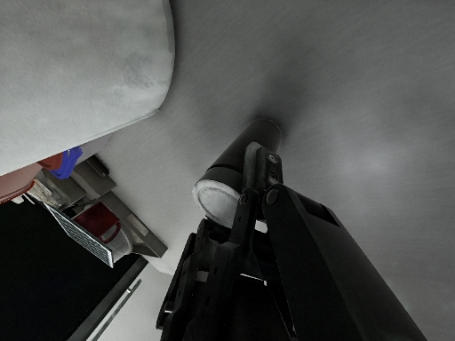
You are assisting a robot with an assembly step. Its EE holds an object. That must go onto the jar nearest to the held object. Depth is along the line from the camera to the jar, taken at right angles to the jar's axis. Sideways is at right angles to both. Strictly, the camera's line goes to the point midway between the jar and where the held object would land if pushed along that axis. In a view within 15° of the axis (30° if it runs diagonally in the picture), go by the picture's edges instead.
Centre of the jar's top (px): (230, 189)
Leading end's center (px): (229, 192)
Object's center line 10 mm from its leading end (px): (222, 203)
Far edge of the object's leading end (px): (221, 206)
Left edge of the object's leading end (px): (204, 175)
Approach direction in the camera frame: [0.40, -0.55, 0.73]
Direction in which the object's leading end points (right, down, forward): [0.45, -0.59, 0.68]
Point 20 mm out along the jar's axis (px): (216, 212)
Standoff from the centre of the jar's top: 0.2 cm
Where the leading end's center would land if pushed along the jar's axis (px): (230, 190)

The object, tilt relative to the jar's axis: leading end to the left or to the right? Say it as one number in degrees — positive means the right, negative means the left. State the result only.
1

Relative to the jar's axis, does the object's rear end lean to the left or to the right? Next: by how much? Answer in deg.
1° left

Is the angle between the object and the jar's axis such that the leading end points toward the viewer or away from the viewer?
Toward
